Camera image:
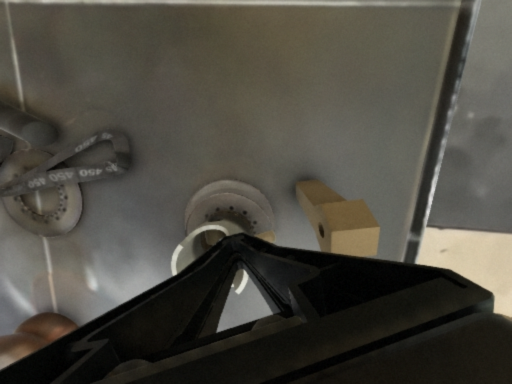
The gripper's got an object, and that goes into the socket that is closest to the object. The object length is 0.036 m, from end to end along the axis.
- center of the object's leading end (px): [274, 235]
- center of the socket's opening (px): [321, 229]
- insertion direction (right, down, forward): [0.99, -0.13, -0.08]
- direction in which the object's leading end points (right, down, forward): [0.95, -0.24, 0.21]
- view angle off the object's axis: 76°
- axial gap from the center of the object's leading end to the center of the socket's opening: 27.6 mm
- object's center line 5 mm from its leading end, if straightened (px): [265, 236]
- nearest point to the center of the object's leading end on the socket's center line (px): [273, 234]
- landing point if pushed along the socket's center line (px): [321, 230]
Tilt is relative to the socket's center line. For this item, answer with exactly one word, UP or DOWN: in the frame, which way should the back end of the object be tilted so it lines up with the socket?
UP
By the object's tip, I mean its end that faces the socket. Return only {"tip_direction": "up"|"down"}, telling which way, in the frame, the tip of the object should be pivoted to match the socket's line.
{"tip_direction": "down"}
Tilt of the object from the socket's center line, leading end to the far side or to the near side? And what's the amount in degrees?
14° to the far side
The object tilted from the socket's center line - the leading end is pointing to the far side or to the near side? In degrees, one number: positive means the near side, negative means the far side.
-14
